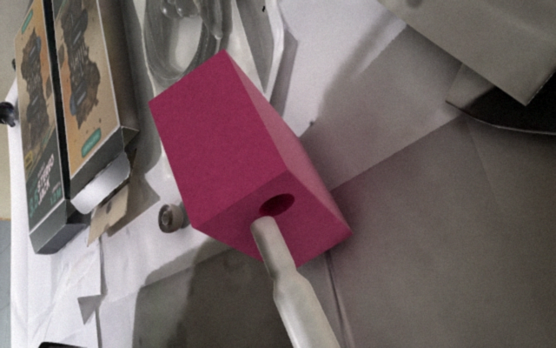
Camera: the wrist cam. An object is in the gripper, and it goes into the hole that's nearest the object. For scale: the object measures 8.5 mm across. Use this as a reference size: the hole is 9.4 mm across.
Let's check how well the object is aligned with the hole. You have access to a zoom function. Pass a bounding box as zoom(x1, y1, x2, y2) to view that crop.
zoom(160, 168, 340, 348)
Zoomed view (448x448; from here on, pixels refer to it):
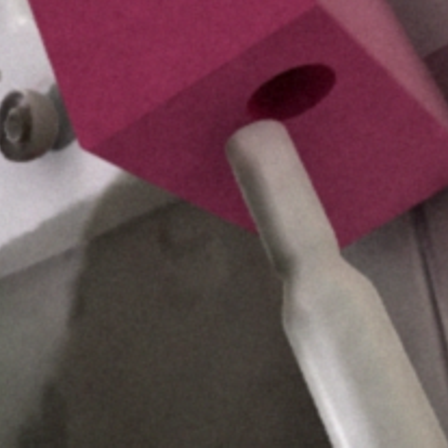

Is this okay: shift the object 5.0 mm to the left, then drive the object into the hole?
Not yet. That move goes the wrong way. Move the object 5.0 mm to the right. Then slide it straight in.
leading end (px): (253, 136)
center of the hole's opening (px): (291, 94)
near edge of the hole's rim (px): (282, 72)
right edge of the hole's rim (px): (335, 73)
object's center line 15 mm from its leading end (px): (315, 275)
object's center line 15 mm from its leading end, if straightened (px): (316, 275)
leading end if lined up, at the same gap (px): (301, 114)
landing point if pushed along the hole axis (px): (243, 115)
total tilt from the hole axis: 1 deg
